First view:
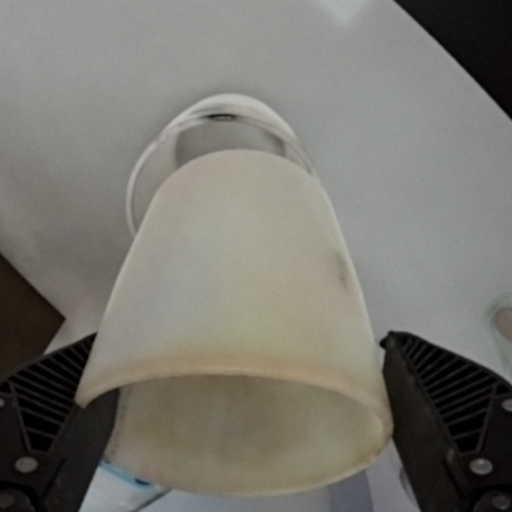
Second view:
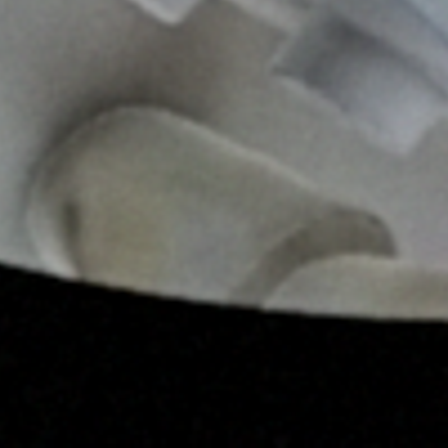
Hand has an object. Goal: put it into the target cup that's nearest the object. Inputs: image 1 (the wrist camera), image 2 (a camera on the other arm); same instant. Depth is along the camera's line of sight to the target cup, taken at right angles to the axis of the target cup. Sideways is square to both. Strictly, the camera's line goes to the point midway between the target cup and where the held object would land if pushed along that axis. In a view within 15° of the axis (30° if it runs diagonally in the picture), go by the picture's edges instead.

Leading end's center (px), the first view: [241, 220]
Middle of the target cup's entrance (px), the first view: [224, 213]
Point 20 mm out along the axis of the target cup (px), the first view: [222, 234]
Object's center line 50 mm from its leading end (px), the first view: [236, 327]
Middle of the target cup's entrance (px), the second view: [305, 315]
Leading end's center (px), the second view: [322, 352]
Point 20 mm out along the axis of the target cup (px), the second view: [353, 345]
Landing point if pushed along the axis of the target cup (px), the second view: [286, 329]
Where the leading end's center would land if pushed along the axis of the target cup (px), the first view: [241, 205]
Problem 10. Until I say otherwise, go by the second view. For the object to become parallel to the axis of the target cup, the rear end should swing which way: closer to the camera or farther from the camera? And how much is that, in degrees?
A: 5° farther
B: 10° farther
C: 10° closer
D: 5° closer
B
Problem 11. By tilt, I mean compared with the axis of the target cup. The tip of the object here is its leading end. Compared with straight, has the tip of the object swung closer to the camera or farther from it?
farther
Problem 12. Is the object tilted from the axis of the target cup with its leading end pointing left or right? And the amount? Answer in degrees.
Left, 14°
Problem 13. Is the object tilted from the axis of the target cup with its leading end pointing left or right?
Left
